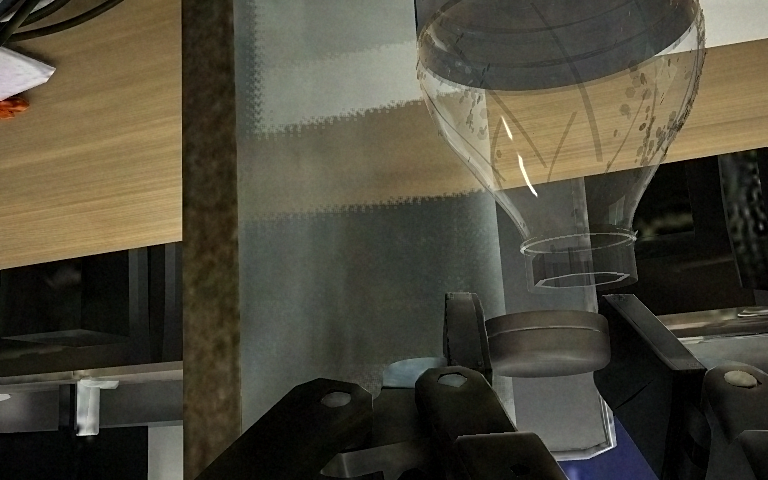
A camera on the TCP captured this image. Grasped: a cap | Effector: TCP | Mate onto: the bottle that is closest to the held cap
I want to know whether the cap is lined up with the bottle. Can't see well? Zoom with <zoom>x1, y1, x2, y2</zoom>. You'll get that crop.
<zoom>300, 120, 650, 470</zoom>
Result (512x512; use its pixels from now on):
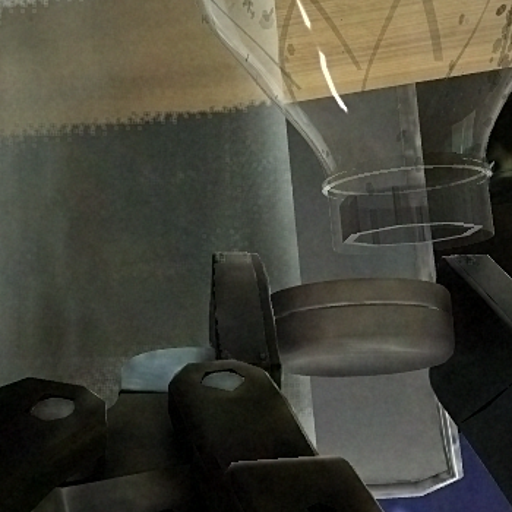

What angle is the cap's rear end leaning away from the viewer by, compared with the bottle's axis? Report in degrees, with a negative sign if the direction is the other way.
-6

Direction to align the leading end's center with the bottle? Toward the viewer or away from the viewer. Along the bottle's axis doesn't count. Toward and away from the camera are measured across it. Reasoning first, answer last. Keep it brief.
Leading end at (354, 297), bottle at (411, 235)
Gap along the axis ≈ 10.1 mm
Pushed straight on, it lands at (346, 227)
Its miss has a component of 13.3 px toward the viewer
Scale that way ≈ 1.04 px/mm
Offset = 13.3 / 1.04 = 12.8 mm
Final answer: Away

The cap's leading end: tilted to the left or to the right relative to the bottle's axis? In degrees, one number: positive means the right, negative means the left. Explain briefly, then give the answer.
Leading end at (354, 297)
10 mm back along its center line: (359, 368)
If it were straight, that would be at (361, 368)
The difference has a component of 1.4 px to the left
At about 7.27 px/mm, that's 1.4 / 7.27 = 0.2 mm
Its rear end leans asin(0.2 / 10) = 1° that way, so its leading end points to the right
Final answer: 1

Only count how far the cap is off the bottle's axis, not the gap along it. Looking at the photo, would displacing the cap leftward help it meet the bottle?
No

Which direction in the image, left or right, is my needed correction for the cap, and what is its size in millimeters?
Right, 9.3 mm
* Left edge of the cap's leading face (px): (261, 303)
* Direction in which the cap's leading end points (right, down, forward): [-0.02, -0.95, 0.31]
